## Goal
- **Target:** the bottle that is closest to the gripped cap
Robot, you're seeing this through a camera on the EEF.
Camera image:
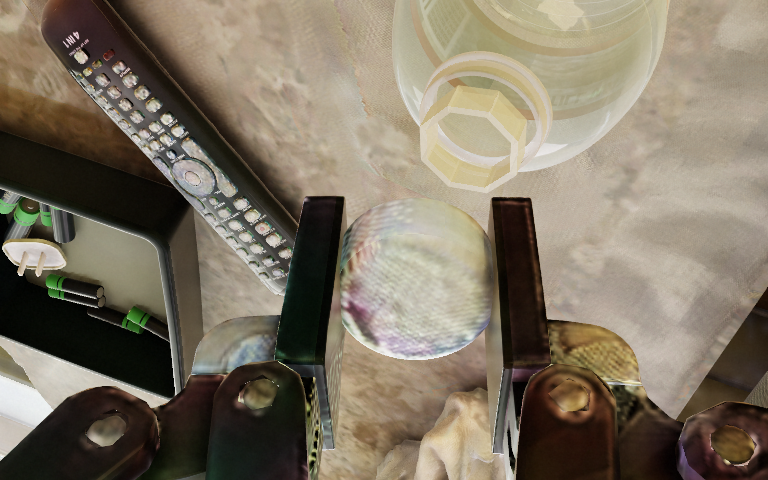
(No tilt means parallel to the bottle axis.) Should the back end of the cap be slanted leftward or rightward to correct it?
It should be slanted leftward.
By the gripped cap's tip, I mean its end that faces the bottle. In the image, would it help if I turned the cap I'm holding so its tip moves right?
Yes
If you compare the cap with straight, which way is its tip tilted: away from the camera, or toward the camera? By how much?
Away from the camera, 14.0 degrees
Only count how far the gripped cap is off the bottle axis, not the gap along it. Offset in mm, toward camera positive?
2 mm
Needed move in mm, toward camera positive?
-2 mm
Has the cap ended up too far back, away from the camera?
No
